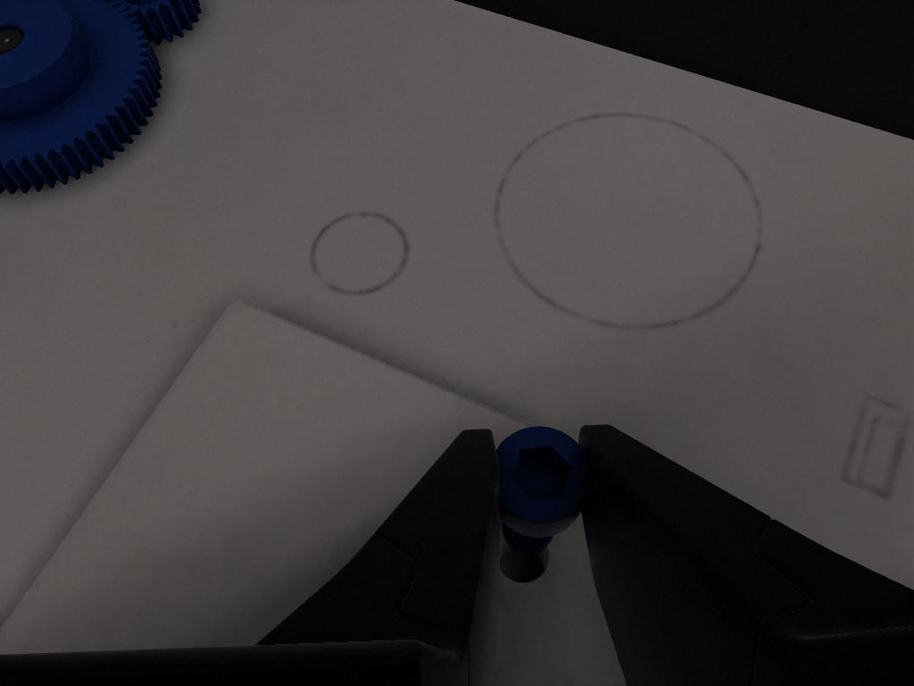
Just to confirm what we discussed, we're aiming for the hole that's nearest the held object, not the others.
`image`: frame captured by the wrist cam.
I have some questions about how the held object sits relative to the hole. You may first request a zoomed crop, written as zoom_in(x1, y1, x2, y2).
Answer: zoom_in(410, 450, 600, 640)
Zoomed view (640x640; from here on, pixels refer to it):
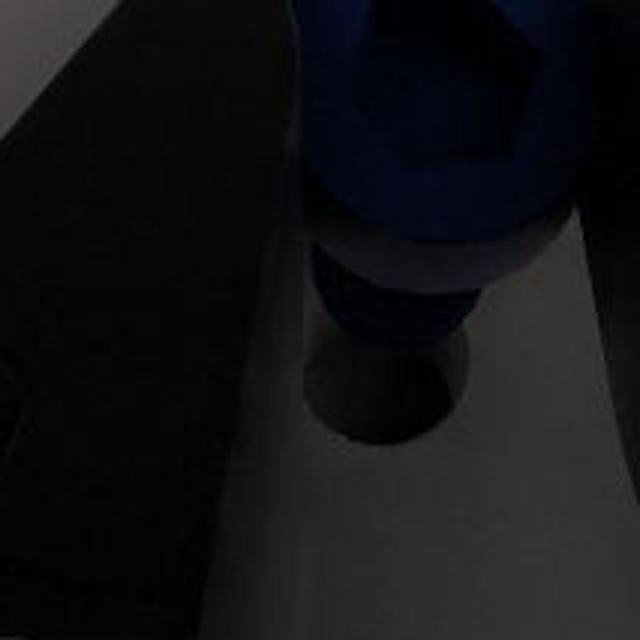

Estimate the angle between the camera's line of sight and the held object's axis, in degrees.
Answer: 15

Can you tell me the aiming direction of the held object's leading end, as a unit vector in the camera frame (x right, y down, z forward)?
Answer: [0.02, 0.46, 0.89]

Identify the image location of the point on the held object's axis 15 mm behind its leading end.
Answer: [418, 173]

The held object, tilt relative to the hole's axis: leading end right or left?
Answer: Left

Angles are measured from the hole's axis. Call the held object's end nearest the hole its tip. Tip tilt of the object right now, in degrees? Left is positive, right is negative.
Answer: +2°

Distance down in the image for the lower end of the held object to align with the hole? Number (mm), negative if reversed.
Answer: +1

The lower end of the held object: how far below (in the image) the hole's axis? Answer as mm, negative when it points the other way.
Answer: -1

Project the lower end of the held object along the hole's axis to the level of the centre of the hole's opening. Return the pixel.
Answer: [388, 325]

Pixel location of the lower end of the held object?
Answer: [396, 261]

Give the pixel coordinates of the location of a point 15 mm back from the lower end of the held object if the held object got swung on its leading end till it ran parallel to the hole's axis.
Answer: [408, 169]

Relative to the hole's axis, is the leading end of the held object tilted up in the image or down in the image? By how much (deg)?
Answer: 1° up

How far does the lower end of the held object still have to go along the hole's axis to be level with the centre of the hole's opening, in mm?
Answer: Can't tell exactly when looking along the axis: roughly 5 to 21 mm. A side view would settle it.

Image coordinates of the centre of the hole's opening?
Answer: [379, 354]

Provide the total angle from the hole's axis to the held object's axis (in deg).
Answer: 2
